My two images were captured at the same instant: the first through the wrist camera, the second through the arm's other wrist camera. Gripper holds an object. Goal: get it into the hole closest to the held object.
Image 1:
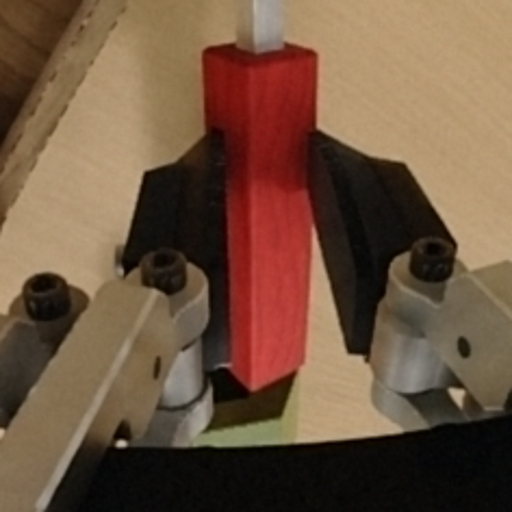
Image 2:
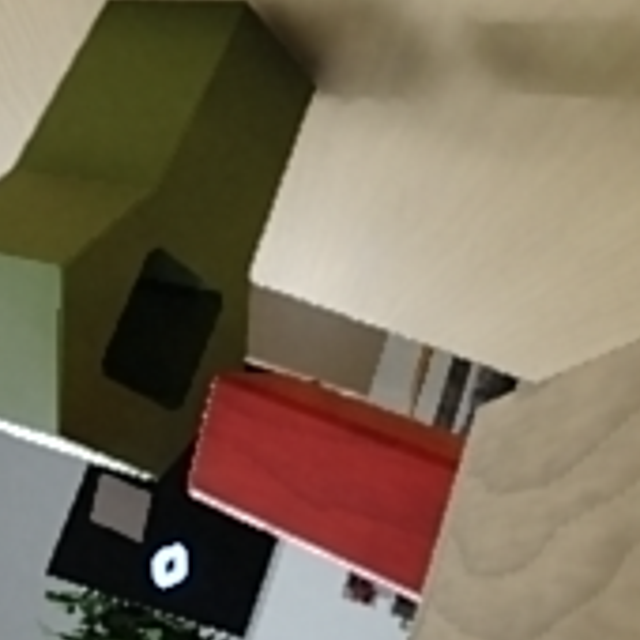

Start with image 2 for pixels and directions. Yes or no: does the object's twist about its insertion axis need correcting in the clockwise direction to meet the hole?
Yes
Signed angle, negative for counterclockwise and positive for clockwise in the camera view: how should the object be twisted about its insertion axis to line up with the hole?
19°
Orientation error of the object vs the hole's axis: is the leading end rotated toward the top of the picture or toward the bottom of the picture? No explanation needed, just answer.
up
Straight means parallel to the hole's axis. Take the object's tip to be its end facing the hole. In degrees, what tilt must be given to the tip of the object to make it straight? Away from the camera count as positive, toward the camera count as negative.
-2°
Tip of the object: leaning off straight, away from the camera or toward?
Away
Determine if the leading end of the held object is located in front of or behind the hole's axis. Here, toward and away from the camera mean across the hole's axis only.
behind
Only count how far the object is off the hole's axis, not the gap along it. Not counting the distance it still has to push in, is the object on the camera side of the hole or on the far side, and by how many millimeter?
On the far side, 6.8 mm.
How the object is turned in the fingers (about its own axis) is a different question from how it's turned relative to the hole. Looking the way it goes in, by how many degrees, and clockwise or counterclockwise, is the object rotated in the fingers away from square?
It's rotated 32° counterclockwise away from square.
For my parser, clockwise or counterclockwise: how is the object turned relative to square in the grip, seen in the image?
counterclockwise
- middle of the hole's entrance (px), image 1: (220, 379)
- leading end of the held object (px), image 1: (260, 361)
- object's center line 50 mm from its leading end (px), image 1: (261, 192)
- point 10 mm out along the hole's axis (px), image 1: (219, 351)
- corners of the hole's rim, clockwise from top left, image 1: (178, 363), (246, 353), (265, 394), (191, 407)
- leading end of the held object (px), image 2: (235, 428)
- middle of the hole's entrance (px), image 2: (166, 331)
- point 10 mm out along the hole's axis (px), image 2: (218, 343)
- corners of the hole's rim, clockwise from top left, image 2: (152, 242), (226, 296), (178, 414), (96, 372)
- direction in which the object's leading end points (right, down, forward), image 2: [-0.83, -0.23, 0.51]
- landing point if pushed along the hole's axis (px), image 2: (174, 411)
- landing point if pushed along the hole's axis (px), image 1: (260, 395)
